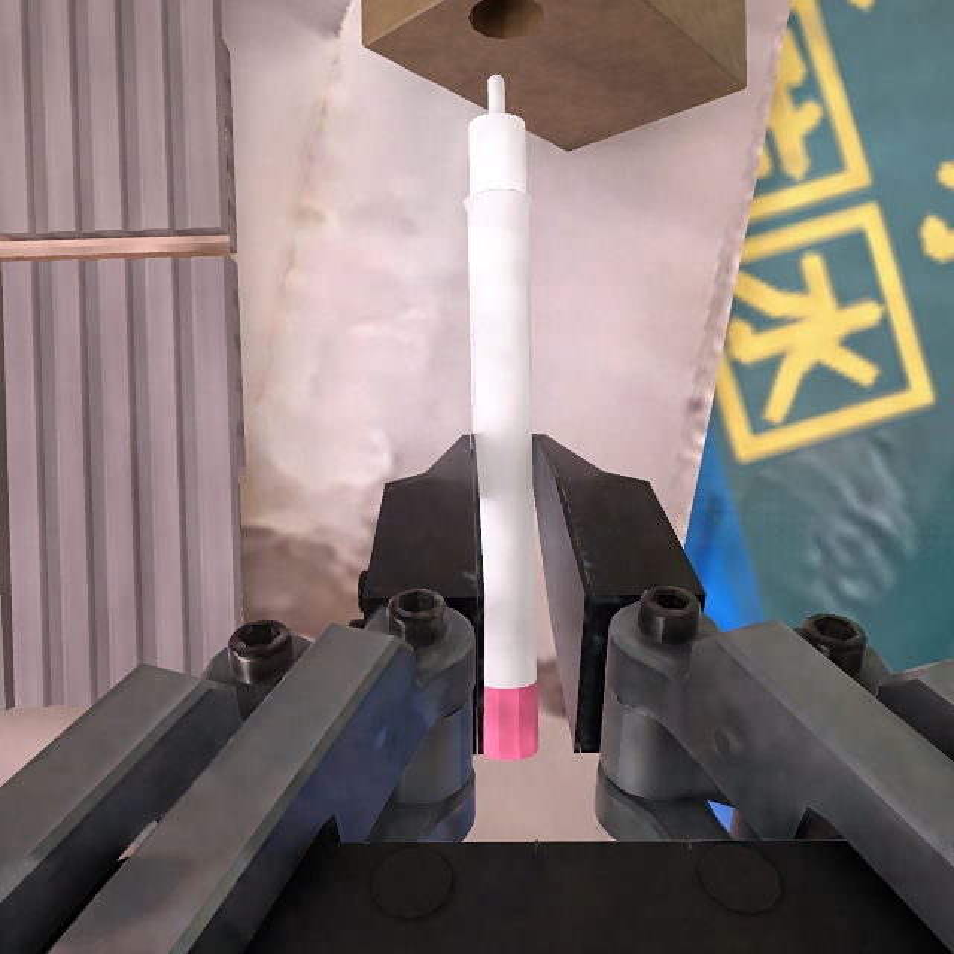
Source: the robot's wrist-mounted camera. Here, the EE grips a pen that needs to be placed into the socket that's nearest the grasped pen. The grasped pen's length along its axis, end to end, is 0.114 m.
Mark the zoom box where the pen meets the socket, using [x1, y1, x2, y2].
[280, 0, 690, 410]
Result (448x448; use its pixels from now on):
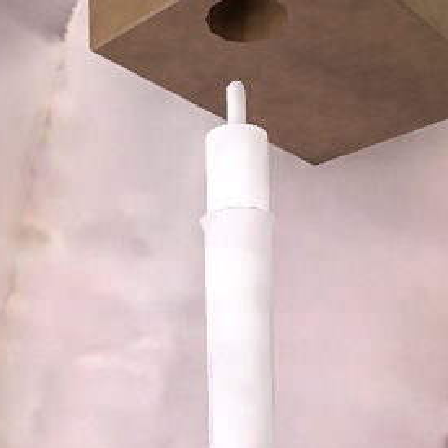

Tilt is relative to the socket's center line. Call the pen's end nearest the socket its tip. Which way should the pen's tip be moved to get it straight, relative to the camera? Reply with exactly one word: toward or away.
away

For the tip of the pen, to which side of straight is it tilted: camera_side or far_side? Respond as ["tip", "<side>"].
["tip", "camera_side"]

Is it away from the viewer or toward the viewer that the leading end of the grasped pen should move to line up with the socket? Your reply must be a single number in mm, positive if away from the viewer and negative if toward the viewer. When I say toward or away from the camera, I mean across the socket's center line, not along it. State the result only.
-3

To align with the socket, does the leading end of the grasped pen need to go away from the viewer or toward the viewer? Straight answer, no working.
Toward
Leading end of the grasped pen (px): [235, 81]
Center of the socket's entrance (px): [247, 19]
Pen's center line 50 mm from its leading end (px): [241, 408]
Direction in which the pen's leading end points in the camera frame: [-0.02, -1.00, -0.02]
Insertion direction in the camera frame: [-0.01, -1.00, 0.01]
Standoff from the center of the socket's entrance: 8 mm
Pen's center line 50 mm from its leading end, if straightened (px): [239, 406]
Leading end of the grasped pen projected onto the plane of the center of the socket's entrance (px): [235, 32]
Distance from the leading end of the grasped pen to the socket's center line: 4 mm
